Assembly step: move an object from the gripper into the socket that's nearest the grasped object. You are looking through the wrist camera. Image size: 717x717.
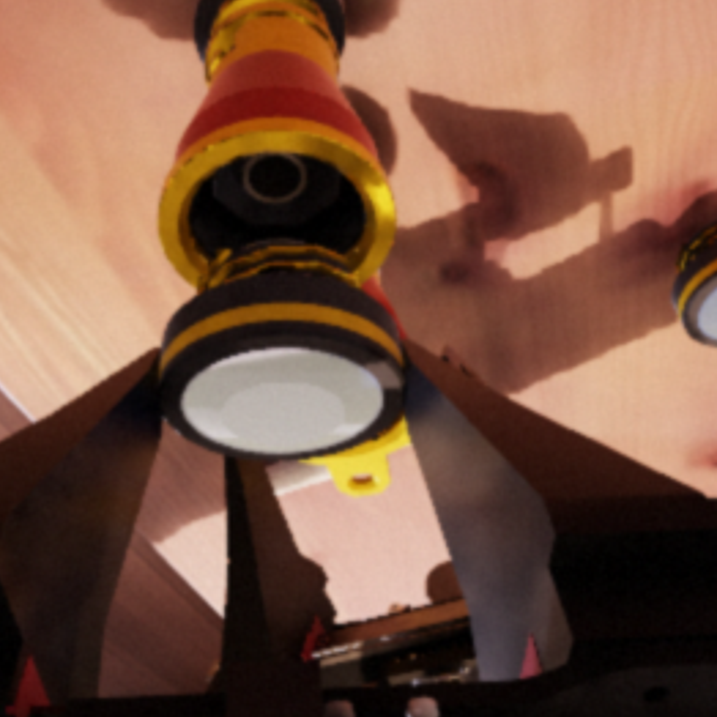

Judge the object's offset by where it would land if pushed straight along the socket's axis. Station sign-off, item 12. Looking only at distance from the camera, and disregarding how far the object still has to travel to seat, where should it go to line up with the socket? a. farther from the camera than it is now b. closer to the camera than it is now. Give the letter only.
b

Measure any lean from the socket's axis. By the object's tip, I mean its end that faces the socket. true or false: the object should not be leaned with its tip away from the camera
false
